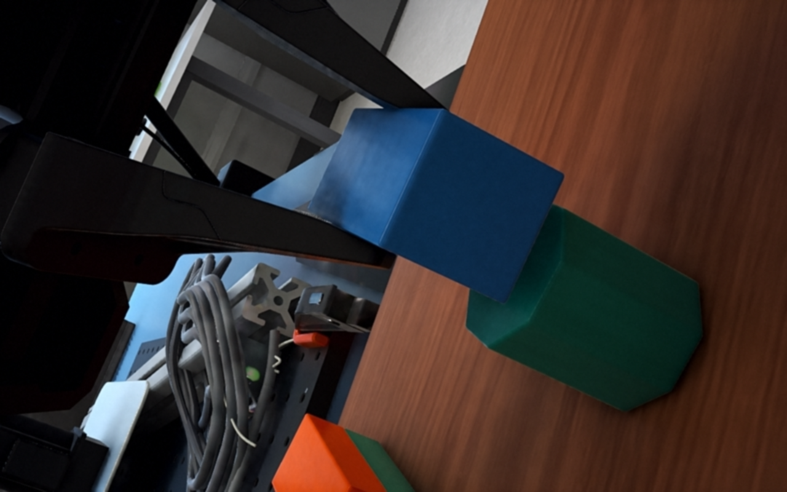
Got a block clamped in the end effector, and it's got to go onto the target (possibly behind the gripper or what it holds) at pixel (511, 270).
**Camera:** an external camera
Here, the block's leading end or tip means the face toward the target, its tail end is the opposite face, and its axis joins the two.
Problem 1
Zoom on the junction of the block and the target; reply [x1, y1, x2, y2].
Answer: [340, 80, 650, 390]
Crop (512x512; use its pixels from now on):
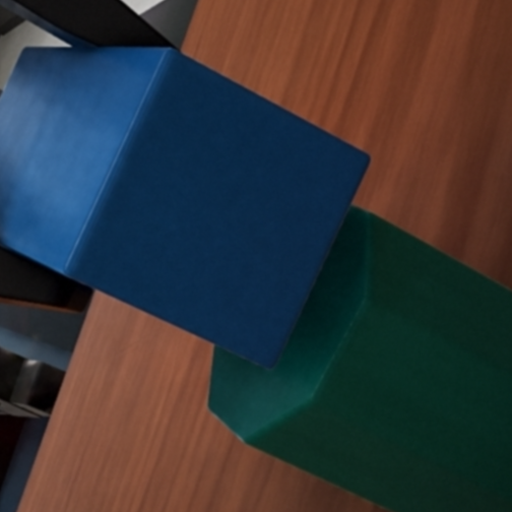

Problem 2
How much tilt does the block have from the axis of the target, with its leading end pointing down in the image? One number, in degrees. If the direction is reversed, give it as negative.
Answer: -1.2

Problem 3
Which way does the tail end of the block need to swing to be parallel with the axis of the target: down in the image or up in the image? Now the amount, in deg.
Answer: 1.2° up

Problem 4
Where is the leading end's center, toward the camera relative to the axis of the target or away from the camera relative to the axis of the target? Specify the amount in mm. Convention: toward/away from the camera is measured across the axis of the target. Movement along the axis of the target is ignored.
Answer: 4.0 mm away

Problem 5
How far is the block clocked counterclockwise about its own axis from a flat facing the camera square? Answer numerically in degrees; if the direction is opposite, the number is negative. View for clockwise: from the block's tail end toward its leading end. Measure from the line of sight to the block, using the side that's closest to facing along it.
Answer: 4.0

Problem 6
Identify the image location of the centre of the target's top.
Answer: (283, 314)

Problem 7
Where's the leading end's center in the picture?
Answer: (224, 234)

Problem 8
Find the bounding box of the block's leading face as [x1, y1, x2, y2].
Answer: [109, 129, 376, 373]

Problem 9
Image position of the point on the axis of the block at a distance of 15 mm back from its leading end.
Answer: (132, 188)

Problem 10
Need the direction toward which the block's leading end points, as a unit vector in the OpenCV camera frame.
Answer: [0.85, 0.40, 0.35]

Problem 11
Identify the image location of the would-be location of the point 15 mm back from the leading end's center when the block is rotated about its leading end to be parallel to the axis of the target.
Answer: (133, 186)

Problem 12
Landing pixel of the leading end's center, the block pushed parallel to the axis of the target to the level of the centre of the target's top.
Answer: (292, 269)
